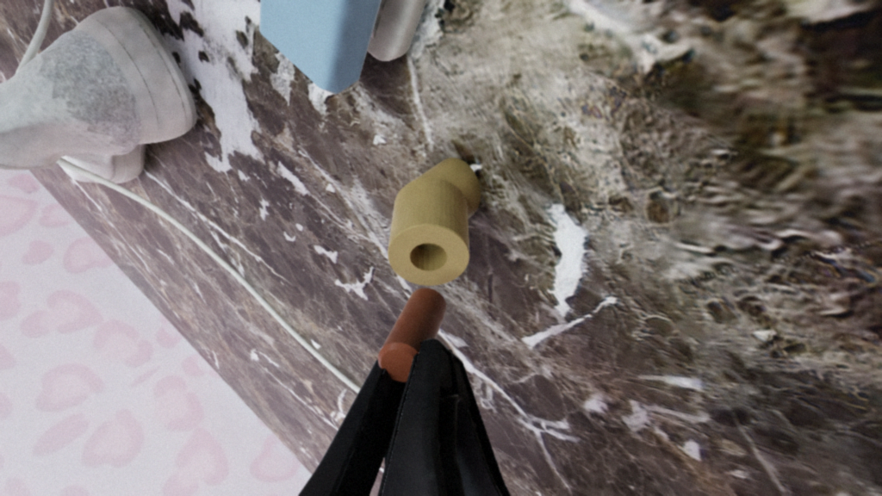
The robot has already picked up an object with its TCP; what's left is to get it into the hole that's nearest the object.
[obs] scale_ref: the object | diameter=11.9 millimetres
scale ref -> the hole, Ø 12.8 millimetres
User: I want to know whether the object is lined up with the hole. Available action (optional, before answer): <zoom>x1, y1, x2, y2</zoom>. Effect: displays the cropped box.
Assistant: <zoom>250, 220, 500, 470</zoom>
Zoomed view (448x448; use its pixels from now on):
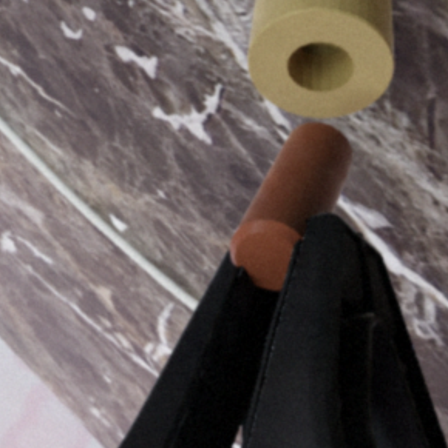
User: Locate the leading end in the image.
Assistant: (320, 150)
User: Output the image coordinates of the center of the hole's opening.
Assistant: (320, 67)
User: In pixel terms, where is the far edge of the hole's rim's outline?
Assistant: (319, 91)
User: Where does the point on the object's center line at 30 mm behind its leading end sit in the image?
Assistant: (272, 252)
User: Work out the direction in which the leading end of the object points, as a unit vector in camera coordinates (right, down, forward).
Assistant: [0.20, -0.38, 0.90]
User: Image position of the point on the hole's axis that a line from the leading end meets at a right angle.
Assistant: (316, 152)
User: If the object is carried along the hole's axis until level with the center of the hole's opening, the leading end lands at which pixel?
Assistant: (323, 65)
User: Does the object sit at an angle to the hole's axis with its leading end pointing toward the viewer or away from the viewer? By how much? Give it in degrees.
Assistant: Away, 18.2°
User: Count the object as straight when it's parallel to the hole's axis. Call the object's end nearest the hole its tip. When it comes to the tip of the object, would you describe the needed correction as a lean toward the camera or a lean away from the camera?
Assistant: Toward
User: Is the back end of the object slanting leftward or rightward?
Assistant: It slants leftward.
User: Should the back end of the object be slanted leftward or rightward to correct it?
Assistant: It should be slanted rightward.
